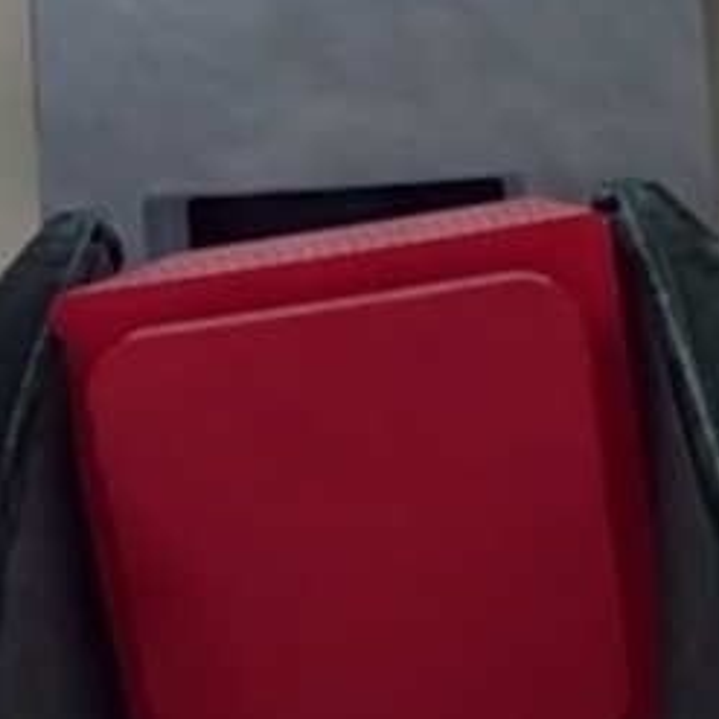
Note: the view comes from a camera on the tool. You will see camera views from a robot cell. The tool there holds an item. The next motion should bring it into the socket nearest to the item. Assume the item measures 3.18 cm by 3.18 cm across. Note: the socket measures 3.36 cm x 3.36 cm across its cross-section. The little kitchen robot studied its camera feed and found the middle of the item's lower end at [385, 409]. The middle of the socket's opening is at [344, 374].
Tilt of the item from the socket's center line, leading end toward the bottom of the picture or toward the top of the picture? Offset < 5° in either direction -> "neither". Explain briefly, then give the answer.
Leading end at [385, 409]
30 mm back along its center line: [372, 496]
If it were straight, that would be at [378, 482]
The difference has a component of 14.3 px toward the bottom of the picture
At about 15.45 px/mm, that's 14.3 / 15.45 = 0.9 mm
Its rear end leans asin(0.9 / 30) = 2° that way, so its leading end points toward the top of the picture
So: neither
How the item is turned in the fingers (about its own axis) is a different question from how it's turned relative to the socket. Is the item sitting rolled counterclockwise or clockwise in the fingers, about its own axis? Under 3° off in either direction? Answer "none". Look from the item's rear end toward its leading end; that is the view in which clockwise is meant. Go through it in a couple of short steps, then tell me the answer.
Across its leading end, its midline runs from [203, 435] to [570, 378]
Square in the fingers, that would run from [201, 415] to [572, 397]
So it's rolled about 6° counterclockwise
So: counterclockwise
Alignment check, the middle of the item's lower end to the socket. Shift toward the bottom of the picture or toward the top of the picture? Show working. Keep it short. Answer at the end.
Leading end at [385, 409], socket at [344, 374]
Gap along the axis ≈ 2.5 mm
Pushed straight in, it lands at [386, 404]
Its miss has a component of 30.2 px toward the bottom of the picture
Scale that way ≈ 11.29 px/mm
Offset = 30.2 / 11.29 = 2.7 mm
So: up
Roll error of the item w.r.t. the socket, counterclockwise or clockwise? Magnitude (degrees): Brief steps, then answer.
Across its leading end, its midline runs from [203, 435] to [570, 378]
Matched to the socket, that would run from [201, 418] to [572, 395]
So it's rolled about 5° counterclockwise
So: counterclockwise, 5°
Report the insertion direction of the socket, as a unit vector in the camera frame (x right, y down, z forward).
[0.05, 0.10, 0.99]
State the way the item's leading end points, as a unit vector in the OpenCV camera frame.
[0.06, 0.07, 1.00]
